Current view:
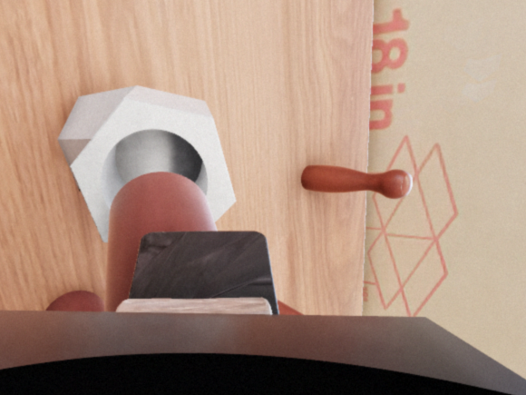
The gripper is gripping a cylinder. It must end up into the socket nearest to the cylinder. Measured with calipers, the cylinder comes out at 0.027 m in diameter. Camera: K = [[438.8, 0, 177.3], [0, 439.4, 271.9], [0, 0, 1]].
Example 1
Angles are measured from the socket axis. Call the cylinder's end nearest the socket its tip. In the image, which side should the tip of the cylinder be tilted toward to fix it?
Right
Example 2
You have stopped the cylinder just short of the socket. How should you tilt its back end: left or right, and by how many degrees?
Left, 7°
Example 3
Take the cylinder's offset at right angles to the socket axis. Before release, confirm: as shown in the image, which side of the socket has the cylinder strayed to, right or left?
Right
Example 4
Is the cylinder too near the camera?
No
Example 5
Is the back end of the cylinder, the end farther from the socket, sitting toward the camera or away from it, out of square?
Away from it
